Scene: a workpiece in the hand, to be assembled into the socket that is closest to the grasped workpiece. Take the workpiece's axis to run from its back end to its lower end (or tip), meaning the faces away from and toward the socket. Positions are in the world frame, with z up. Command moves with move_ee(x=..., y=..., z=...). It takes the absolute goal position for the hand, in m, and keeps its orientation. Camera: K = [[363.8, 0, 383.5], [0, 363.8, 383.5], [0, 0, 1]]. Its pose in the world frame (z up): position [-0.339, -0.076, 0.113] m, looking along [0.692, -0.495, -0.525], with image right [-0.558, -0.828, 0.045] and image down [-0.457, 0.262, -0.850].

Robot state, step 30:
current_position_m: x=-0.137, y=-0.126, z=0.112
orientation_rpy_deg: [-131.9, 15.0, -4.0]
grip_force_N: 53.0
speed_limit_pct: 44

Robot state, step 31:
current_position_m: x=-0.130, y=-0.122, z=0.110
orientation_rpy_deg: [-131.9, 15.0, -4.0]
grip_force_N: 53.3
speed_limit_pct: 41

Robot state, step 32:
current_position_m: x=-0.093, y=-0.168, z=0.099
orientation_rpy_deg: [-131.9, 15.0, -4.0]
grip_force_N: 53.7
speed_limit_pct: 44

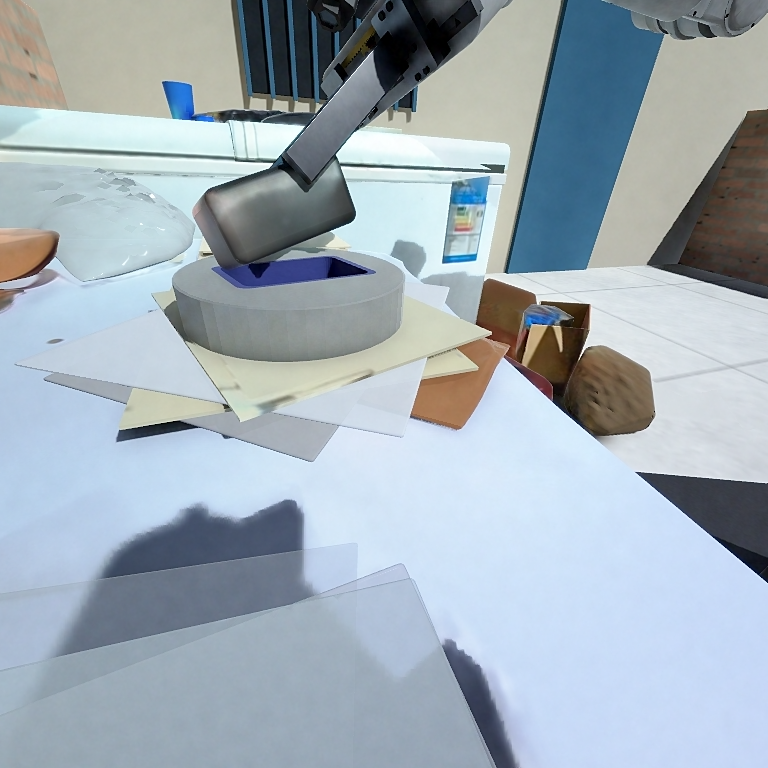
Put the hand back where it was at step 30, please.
move_ee(x=-0.137, y=-0.126, z=0.112)
